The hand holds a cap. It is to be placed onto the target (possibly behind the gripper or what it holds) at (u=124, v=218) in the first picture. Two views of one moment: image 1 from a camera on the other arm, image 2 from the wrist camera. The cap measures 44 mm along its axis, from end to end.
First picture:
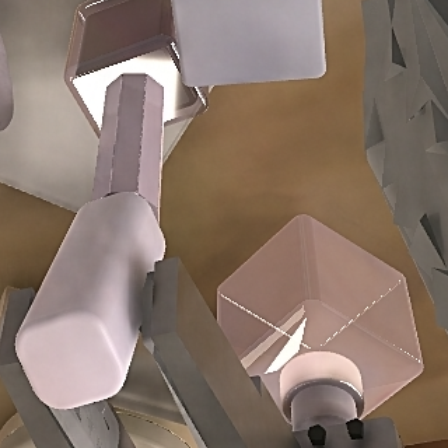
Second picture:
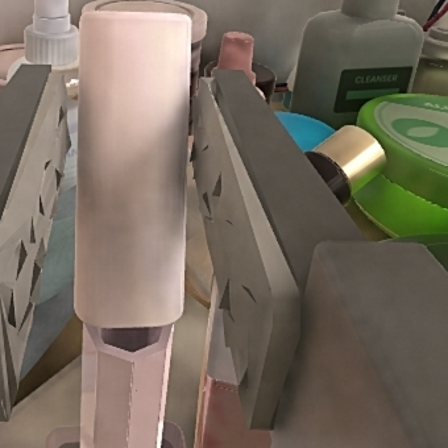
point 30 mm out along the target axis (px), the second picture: (139, 151)

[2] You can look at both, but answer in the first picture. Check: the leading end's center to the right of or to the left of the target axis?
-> left

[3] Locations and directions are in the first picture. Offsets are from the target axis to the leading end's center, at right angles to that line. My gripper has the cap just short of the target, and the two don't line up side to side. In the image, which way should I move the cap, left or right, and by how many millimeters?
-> Right, 0.6 mm

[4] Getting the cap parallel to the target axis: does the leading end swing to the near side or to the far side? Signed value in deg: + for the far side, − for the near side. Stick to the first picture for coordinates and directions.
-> -15

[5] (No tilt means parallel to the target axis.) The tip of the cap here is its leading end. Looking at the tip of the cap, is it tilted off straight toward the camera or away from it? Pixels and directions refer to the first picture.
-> Away
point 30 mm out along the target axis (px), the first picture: (113, 339)
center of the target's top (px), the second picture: (129, 319)
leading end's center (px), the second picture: (126, 297)

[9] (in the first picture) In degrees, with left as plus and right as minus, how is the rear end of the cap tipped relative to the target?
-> +8°
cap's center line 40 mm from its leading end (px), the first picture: (73, 350)
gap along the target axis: 4.1 mm
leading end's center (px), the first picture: (120, 233)
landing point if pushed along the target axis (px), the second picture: (125, 318)
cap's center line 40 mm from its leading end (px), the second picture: (133, 37)
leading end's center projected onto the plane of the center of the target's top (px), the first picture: (121, 218)
